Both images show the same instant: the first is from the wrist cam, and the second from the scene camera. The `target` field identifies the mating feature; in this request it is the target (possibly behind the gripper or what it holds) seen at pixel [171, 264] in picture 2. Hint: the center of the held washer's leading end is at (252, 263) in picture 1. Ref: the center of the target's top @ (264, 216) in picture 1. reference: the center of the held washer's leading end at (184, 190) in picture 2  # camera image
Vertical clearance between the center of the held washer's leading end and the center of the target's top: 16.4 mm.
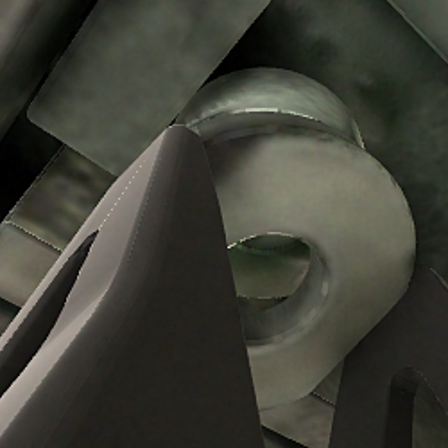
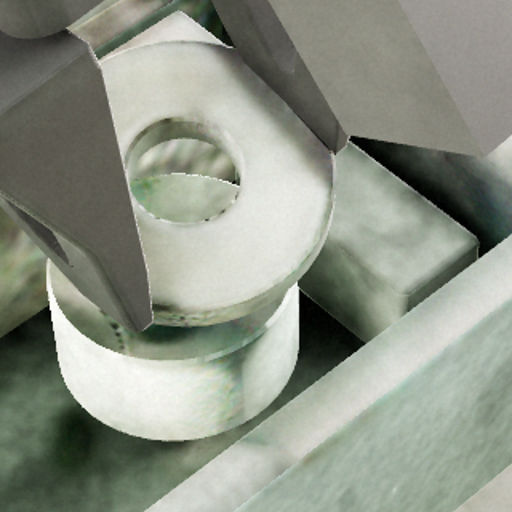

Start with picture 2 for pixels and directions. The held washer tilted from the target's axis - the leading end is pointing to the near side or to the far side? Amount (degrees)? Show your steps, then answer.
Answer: If it were straight, the held washer would be seen about 43° from end-on
It's seen about 27° from end-on
Its rear end leans 43 - 27 = 16° to the near side, so its leading end points to the far side
Answer: 16° to the far side
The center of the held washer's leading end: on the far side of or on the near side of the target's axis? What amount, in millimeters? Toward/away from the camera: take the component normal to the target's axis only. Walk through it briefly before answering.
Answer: Picture 2: leading end at (184, 190), target at (171, 264)
Picture 1: leading end at (252, 263), target at (264, 216)
Let g be the gap along the axis, d the offset away from picture 2's camera, and s the offset to the right in picture 2
s ≈ 3.1 mm
In picture 2 it looks 11.2 mm out along the axis: 0.65 g + 0.76 d - 0.01 s = 11.2
In picture 1 it looks -1.4 mm across the axis (right is positive): -0.97 d - 0.26 s = -1.4
Solving: g = 16.6 mm, d = 0.6 mm
Answer: 0.6 mm to the far side
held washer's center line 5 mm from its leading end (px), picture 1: (260, 283)
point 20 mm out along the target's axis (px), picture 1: (260, 295)
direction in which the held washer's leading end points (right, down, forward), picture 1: [-0.30, -0.45, 0.84]
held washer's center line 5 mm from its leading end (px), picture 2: (185, 175)
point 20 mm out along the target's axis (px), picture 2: (164, 178)
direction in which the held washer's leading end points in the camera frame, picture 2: [-0.05, 0.43, 0.90]
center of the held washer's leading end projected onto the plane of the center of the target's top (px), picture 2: (190, 259)
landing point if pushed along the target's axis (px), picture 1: (256, 202)
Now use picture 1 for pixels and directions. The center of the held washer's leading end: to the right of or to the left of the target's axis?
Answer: left
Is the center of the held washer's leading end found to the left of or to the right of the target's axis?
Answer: left
